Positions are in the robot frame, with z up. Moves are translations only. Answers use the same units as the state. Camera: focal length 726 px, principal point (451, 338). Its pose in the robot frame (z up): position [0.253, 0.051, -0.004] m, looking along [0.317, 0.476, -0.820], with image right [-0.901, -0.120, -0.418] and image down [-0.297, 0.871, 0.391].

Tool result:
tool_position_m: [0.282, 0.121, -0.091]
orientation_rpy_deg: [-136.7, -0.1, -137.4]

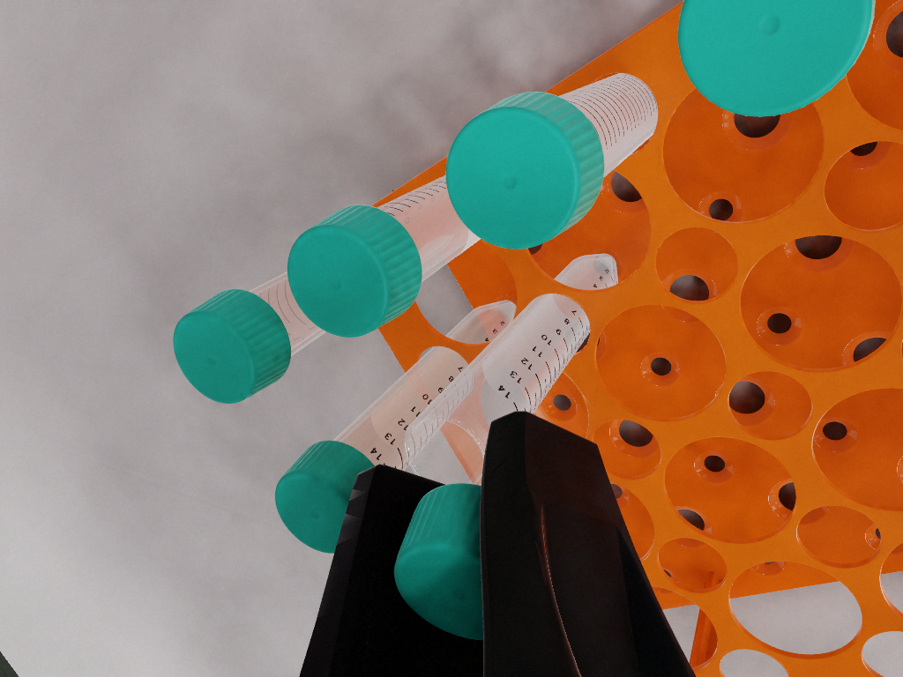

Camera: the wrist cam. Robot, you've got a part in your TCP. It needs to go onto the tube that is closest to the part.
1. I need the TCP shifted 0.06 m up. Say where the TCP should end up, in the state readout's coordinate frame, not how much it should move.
[0.282, 0.121, -0.031]

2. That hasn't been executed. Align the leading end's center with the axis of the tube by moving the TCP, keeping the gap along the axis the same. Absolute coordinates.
[0.295, 0.122, -0.091]
